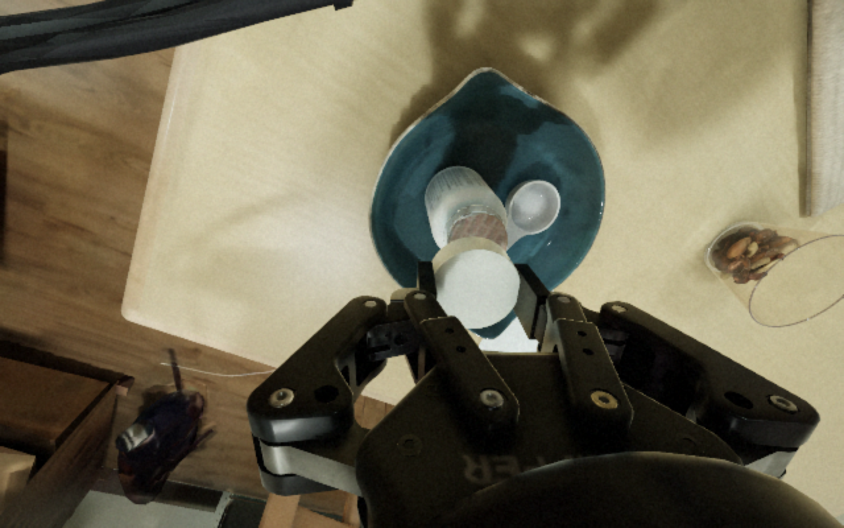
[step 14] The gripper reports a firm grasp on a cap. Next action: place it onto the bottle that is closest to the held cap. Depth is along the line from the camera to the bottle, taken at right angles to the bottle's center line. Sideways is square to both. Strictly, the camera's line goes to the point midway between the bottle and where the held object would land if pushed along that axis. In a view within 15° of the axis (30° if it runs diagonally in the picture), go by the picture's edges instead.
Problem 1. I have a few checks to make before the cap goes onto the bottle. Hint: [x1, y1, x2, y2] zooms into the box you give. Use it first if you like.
[370, 190, 510, 330]
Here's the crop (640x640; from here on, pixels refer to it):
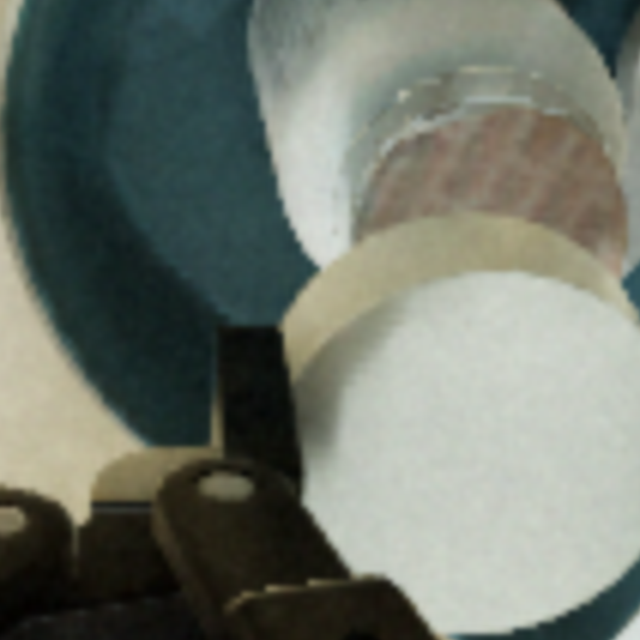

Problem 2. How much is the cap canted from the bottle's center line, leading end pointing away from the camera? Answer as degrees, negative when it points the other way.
6

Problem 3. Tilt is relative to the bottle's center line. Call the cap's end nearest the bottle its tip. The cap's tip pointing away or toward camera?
away
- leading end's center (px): (455, 393)
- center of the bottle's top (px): (494, 240)
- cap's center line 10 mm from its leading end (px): (469, 434)
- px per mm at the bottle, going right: 7.8
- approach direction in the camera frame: [-0.07, -0.50, 0.87]
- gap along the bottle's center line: 29.5 mm
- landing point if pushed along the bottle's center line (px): (411, 275)
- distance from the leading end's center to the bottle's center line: 11.6 mm
